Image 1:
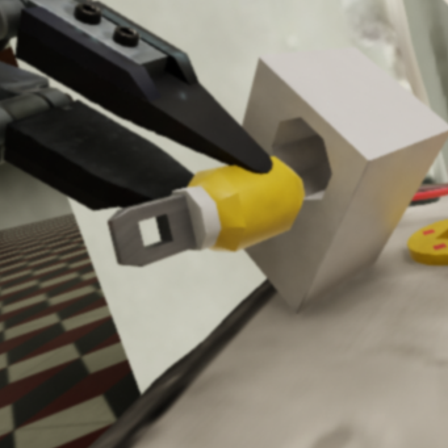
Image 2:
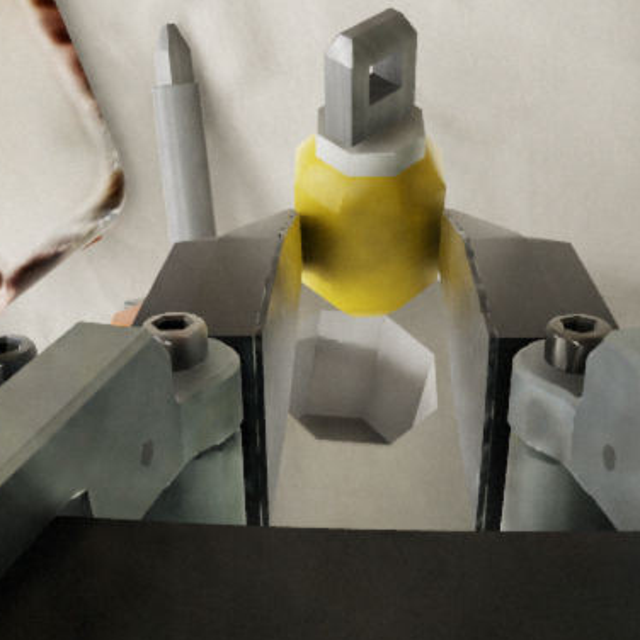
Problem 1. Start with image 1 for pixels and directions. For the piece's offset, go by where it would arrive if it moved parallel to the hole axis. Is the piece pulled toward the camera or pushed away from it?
pulled
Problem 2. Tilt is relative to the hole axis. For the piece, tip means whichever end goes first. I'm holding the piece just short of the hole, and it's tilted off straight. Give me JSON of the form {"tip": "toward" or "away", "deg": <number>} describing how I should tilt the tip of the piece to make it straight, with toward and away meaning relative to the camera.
{"tip": "toward", "deg": 6}
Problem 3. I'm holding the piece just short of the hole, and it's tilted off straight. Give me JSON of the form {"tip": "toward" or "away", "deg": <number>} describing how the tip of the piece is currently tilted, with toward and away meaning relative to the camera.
{"tip": "away", "deg": 6}
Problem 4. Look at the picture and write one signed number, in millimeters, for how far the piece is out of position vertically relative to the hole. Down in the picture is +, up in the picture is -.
+6.9 mm
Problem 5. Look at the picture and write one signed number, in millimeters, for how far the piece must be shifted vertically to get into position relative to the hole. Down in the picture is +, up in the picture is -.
-6.9 mm
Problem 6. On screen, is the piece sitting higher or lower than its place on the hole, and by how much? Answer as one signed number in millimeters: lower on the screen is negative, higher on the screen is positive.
-6.9 mm
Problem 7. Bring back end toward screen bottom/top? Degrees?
Toward screen bottom, 3°
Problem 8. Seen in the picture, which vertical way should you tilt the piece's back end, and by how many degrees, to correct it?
Down, 3°
